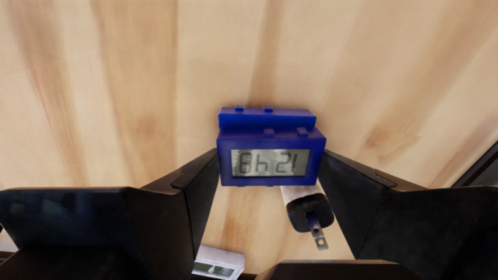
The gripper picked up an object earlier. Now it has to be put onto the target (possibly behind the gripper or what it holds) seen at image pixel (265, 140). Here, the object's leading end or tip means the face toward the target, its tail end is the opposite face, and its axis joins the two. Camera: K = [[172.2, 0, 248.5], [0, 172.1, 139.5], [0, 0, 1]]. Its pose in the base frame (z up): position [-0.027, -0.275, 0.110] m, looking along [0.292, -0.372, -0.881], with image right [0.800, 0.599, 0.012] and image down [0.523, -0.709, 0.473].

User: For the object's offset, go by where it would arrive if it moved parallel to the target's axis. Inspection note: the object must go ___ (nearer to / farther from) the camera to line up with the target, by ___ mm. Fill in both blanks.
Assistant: Nearer to, 7 mm

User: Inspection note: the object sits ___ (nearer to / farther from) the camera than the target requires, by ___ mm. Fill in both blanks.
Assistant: Farther from, 7 mm

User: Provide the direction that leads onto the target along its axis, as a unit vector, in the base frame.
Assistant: [0.00, 0.00, -1.00]

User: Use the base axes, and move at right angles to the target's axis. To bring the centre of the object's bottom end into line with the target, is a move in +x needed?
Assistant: No

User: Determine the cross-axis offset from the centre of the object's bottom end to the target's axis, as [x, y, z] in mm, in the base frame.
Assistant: [-4.9, 4.6, 0.0]

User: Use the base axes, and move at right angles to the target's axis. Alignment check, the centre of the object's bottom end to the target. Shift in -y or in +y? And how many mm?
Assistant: +y, 5 mm

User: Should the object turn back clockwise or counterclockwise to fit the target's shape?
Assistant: clockwise

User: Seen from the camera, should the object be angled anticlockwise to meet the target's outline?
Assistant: No

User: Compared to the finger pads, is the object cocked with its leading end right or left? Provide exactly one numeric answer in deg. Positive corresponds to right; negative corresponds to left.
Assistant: -0.6

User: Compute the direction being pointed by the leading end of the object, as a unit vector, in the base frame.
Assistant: [0.00, 0.01, -1.00]
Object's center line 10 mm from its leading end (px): (269, 159)
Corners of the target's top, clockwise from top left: (217, 113), (318, 116), (307, 163), (219, 162)
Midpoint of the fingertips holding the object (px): (267, 158)
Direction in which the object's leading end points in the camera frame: [-0.01, -0.48, 0.88]
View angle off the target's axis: 29.1°
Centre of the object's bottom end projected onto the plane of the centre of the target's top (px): (267, 149)
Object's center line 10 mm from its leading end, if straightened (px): (269, 159)
